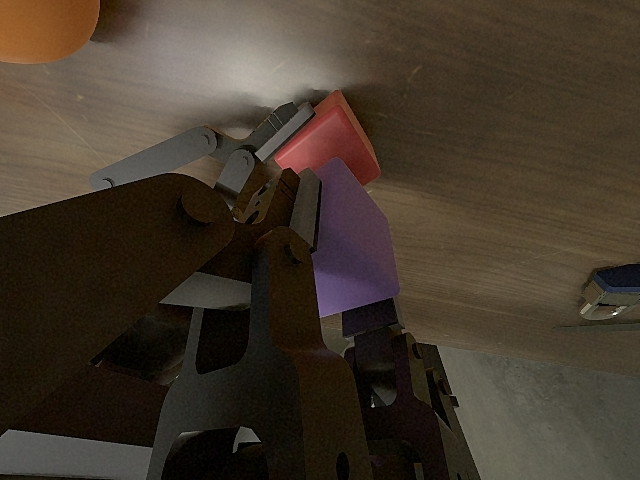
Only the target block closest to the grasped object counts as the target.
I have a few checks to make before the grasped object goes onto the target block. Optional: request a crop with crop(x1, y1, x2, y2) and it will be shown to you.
crop(200, 20, 510, 330)
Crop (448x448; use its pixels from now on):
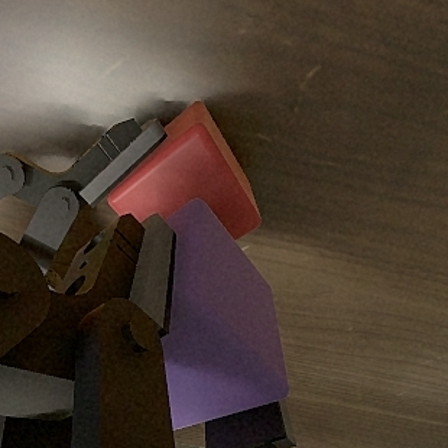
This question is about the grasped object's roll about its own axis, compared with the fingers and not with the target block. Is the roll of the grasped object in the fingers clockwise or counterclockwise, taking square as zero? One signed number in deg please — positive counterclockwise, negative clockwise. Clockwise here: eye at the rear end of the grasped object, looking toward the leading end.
1
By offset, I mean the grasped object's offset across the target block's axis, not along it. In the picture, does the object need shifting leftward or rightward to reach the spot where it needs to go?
It needs shifting leftward.
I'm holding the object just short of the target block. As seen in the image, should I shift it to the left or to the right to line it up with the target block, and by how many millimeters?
To the left, 1.0 mm
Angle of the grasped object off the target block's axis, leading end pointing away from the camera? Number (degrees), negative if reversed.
-4
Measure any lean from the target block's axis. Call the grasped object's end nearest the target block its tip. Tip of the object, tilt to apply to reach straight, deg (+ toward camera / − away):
-4°
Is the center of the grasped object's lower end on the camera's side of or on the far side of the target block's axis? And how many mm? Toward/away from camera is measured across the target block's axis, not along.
Far side, 11.6 mm
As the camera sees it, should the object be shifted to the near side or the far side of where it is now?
the near side
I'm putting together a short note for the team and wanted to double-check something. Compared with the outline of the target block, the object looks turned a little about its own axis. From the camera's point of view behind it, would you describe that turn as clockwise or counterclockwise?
Counterclockwise
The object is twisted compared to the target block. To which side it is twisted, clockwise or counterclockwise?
Counterclockwise
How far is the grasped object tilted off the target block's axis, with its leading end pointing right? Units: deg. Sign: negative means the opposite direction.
3
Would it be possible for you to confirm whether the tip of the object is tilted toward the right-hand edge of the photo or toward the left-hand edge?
It is tilted toward the right-hand edge.
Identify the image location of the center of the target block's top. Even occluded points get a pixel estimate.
[185, 213]
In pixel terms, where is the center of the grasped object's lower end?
[186, 276]
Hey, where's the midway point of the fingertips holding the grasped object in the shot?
[192, 310]
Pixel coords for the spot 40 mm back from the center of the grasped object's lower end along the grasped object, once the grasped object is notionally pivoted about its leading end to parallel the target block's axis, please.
[183, 374]
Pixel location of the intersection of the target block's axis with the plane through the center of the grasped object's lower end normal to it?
[184, 245]
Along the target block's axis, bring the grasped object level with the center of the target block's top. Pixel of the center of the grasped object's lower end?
[187, 242]
